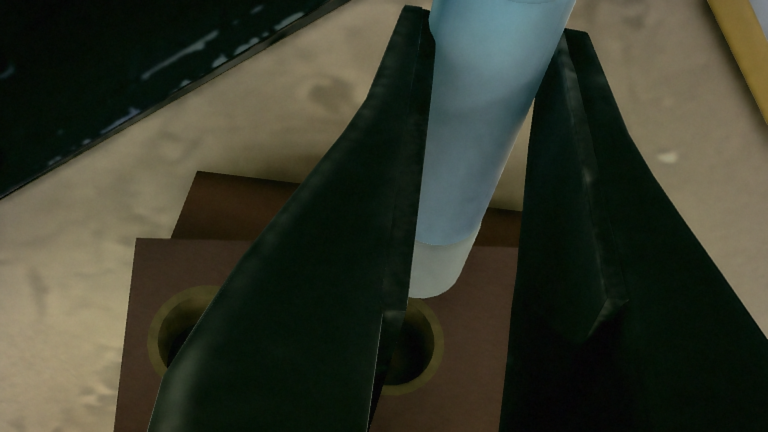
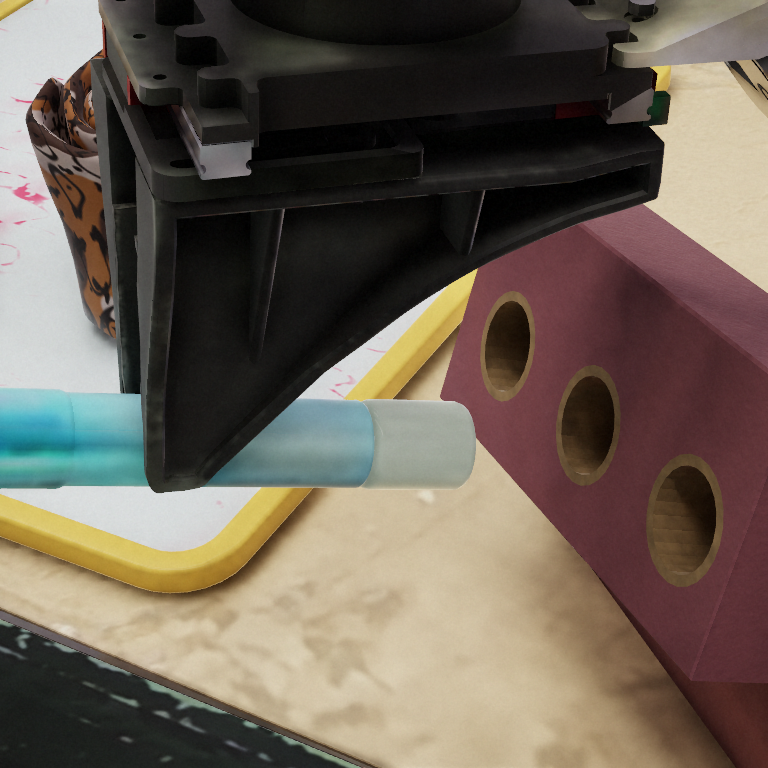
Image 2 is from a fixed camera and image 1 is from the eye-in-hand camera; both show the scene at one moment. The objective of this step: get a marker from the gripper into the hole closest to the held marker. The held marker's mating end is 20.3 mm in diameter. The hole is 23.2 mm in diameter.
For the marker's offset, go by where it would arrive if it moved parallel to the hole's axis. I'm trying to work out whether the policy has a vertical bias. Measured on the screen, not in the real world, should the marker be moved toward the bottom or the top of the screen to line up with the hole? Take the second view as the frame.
Top

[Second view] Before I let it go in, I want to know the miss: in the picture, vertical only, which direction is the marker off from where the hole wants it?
Down

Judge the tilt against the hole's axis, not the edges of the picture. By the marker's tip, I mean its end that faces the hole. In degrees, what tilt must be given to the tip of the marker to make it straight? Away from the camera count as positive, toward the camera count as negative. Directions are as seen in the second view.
+2°

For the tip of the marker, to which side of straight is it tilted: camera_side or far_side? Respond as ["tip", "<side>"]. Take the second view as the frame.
["tip", "camera_side"]

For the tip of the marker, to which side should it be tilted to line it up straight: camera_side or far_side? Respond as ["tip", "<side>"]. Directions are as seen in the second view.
["tip", "far_side"]

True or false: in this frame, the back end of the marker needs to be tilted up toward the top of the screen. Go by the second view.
True

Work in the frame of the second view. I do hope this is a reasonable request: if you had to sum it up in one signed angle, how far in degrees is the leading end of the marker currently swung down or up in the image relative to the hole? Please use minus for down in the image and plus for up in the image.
+4°

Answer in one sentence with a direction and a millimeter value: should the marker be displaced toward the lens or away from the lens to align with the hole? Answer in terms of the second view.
It should be displaced 7 mm toward the lens.

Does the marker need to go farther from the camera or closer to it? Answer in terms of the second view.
Closer to the camera, by 7 mm.
